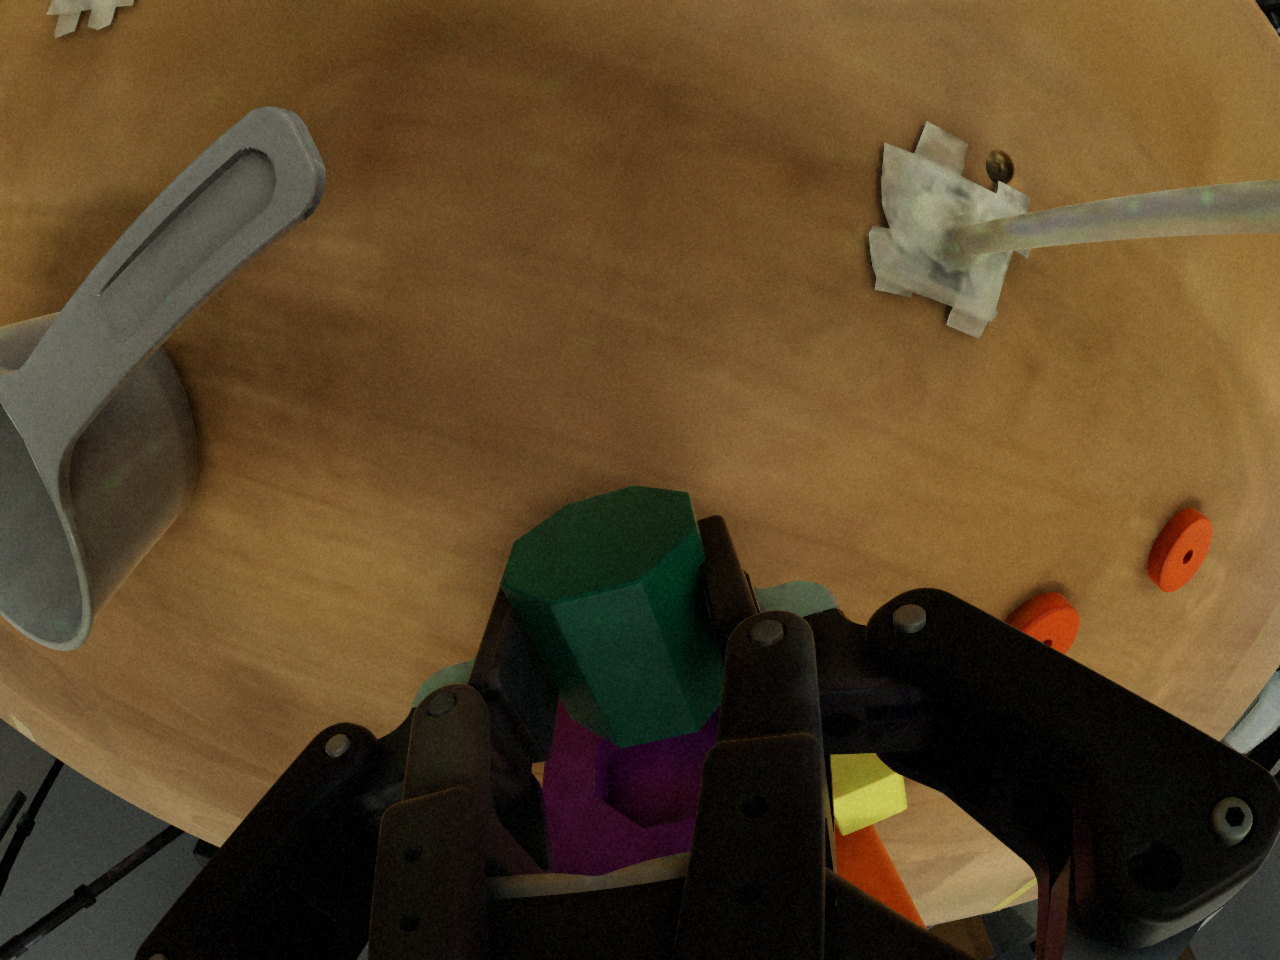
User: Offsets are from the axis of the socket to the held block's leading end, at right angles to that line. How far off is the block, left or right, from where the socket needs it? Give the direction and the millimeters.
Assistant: 3.6 mm right
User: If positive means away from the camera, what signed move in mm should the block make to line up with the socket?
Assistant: -3.9 mm
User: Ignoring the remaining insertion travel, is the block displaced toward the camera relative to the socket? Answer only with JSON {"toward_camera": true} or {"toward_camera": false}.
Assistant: {"toward_camera": false}
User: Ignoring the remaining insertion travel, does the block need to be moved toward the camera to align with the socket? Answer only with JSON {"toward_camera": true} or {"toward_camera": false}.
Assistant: {"toward_camera": true}
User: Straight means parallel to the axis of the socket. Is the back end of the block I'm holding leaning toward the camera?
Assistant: No.
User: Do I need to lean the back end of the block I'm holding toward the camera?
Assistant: Yes.
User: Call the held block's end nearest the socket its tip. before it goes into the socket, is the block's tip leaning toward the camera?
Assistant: yes
